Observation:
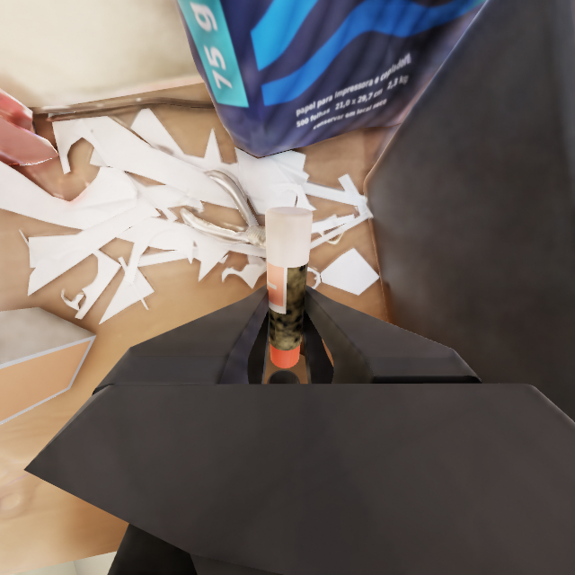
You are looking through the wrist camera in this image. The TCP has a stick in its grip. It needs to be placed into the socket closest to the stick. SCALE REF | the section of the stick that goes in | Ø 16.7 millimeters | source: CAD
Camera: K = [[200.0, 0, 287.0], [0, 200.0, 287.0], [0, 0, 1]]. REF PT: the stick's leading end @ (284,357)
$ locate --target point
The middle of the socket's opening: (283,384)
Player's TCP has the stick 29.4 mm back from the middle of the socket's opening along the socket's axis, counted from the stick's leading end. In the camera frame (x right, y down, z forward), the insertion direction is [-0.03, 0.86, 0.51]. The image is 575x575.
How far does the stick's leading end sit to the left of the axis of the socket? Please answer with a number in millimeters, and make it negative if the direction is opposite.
0
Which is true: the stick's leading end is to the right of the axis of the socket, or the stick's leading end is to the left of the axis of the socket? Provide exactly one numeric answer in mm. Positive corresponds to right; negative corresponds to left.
0
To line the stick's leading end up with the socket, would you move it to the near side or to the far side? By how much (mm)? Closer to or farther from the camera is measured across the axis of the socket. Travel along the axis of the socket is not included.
2 mm to the far side
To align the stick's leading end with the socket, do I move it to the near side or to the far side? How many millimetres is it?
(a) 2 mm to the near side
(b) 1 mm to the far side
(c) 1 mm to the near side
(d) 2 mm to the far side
d
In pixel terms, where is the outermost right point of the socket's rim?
(298,384)
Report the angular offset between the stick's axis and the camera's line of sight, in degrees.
40
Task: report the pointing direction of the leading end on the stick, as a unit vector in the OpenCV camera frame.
[-0.03, 0.86, 0.51]
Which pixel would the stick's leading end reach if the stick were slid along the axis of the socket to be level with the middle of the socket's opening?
(283,387)
